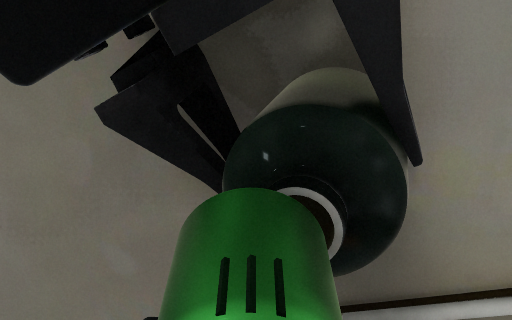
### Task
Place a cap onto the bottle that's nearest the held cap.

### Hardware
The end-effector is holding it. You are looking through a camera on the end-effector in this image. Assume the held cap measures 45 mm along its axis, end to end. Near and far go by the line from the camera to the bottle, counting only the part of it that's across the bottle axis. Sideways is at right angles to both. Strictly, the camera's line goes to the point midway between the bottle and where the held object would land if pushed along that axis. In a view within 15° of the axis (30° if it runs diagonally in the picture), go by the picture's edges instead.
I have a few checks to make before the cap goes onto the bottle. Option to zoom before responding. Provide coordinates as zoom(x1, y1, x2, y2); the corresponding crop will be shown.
zoom(190, 80, 430, 320)
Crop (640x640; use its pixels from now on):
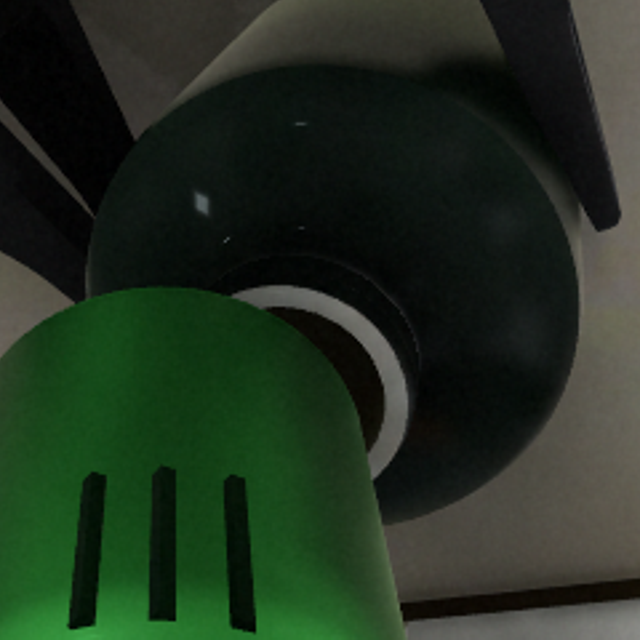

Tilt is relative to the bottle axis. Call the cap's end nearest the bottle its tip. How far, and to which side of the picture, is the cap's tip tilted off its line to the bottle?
15° to the left

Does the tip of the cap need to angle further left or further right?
Further right

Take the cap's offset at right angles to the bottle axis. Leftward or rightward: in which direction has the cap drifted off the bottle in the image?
Leftward

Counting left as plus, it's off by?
8.2 mm

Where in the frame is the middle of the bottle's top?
[285, 402]

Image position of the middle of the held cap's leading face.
[163, 463]

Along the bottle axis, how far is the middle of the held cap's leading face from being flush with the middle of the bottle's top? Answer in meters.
0.0211 m

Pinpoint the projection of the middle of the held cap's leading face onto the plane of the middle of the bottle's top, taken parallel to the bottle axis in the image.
[213, 368]
